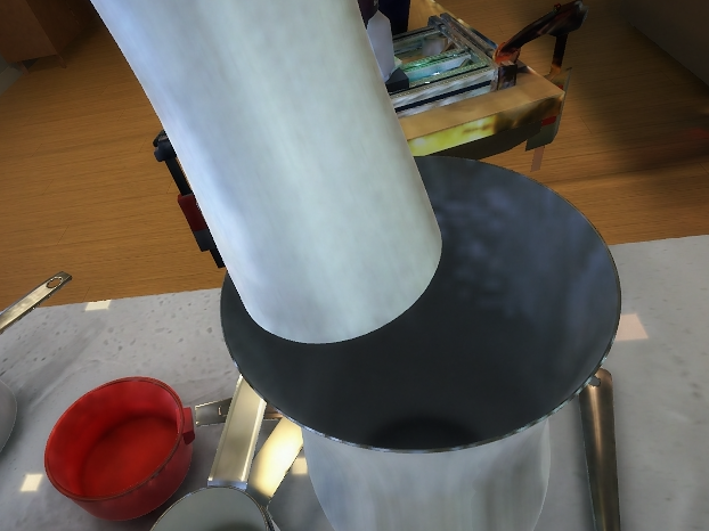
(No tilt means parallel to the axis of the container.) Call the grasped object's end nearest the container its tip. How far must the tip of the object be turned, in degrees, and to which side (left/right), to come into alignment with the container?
7 degrees, left
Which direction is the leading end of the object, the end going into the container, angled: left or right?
right
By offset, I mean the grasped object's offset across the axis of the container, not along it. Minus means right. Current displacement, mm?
13 mm
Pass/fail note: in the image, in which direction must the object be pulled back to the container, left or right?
Right
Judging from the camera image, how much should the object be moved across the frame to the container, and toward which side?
13 mm toward the right
